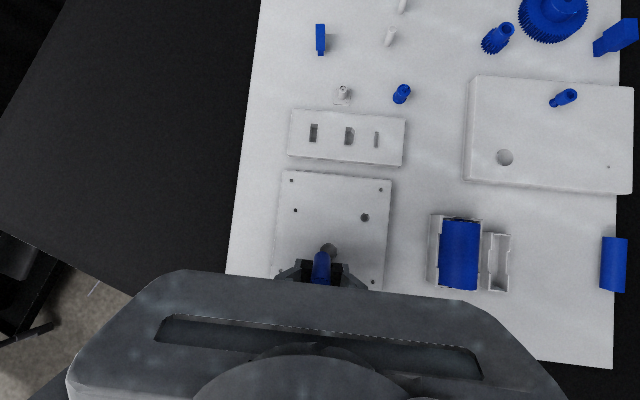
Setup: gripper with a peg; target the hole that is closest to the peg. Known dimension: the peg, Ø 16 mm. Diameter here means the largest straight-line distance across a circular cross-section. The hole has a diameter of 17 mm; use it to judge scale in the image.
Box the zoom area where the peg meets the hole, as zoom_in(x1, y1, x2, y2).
zoom_in(260, 190, 360, 290)
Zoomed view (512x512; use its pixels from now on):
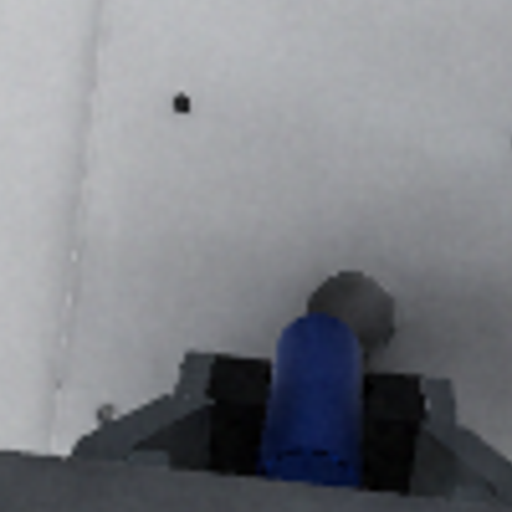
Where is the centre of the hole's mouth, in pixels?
[350, 318]
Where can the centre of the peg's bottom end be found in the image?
[318, 352]
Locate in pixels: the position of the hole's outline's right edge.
[395, 318]
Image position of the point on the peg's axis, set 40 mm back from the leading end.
[309, 466]
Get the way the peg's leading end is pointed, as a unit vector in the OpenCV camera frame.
[0.04, -0.18, 0.98]
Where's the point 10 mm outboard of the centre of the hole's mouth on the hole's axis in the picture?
[351, 327]
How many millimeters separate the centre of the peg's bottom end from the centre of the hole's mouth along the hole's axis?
Unclear from nearly end-on: probably 0 to 19 mm. A side view would settle it.
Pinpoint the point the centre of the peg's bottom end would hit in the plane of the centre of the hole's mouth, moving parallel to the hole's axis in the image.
[318, 349]
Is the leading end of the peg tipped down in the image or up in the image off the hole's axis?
Up
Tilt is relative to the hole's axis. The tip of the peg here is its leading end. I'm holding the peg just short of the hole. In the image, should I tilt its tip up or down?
Down
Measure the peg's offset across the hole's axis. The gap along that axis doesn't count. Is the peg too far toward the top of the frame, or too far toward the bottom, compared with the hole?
Too far toward the bottom
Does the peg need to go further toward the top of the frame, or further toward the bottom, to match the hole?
Further toward the top
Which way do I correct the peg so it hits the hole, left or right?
right
